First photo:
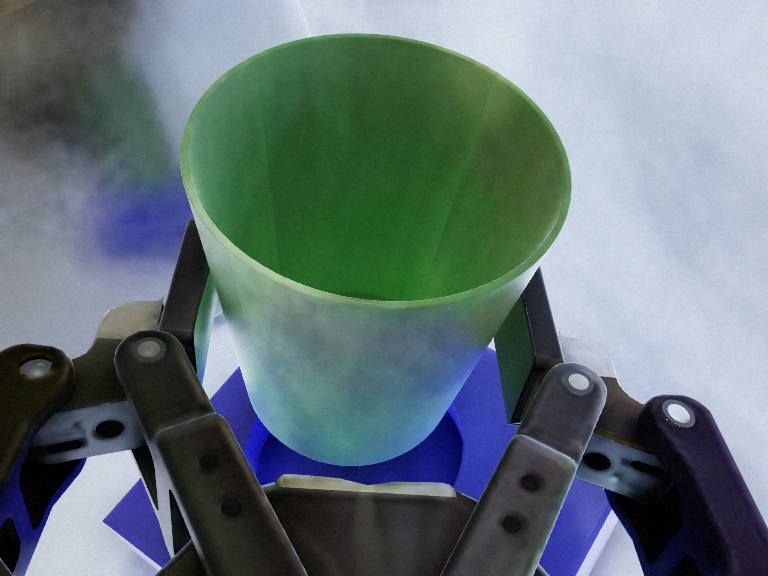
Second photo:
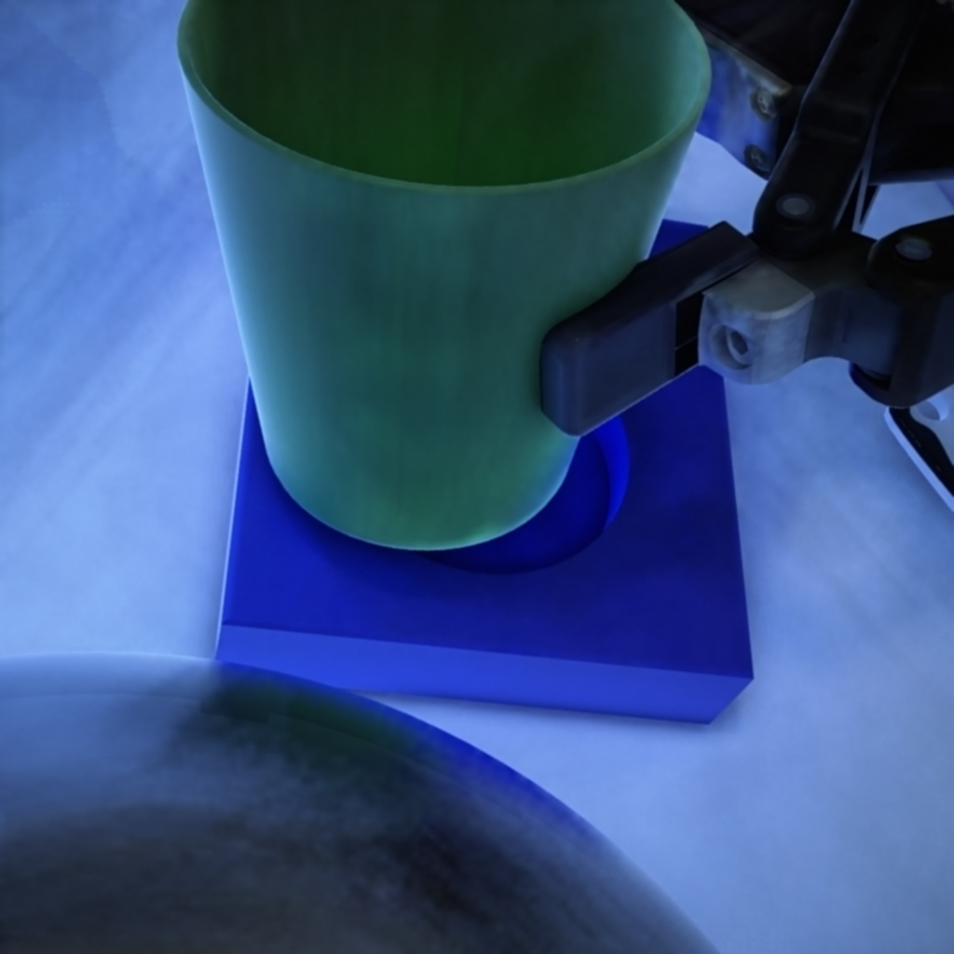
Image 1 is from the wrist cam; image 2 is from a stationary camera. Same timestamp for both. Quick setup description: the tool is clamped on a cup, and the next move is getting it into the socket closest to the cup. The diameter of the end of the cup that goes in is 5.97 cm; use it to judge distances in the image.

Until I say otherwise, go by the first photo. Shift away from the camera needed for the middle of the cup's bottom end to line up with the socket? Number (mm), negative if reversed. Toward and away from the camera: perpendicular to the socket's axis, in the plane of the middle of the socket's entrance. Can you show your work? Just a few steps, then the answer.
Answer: The first photo: lower end at (349, 374), socket at (351, 446)
The second photo: lower end at (418, 441), socket at (481, 437)
Let g be the gap along the axis, d the offset away from the first photo's camera, and s the offset to the right in the first photo
s ≈ 6.0 mm
In the first photo it looks 18.4 mm out along the axis: 0.49 g + 0.87 d - 0.02 s = 18.4
In the second photo it looks -5.4 mm out along the axis: 0.58 g - 0.78 d + 0.25 s = -5.4
Solving: g = 9.5 mm, d = 15.9 mm
=> -15.9

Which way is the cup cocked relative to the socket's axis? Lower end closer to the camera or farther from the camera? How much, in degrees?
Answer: 5 degrees farther

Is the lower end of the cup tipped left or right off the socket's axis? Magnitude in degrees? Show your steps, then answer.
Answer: Lower end at (349, 374)
50 mm back along its center line: (365, 260)
If it were straight, that would be at (311, 259)
The difference has a component of 51.0 px right
At about 4.35 px/mm, that's 51.0 / 4.35 = 11.7 mm
Its top leans asin(11.7 / 50) = 14° that way, so its lower end points left
=> 14 degrees left

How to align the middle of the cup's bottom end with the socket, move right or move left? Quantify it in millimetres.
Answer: 6.0 mm left
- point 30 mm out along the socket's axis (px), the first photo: (330, 389)
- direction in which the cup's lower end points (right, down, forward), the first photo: [-0.11, 0.61, 0.78]
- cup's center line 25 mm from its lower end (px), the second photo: (426, 341)
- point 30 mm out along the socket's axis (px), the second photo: (518, 349)
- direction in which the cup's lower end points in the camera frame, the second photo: [-0.08, 0.69, 0.72]
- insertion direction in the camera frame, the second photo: [-0.22, 0.51, 0.83]
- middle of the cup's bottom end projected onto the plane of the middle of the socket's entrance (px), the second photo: (409, 467)
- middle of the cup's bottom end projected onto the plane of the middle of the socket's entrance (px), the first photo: (355, 392)
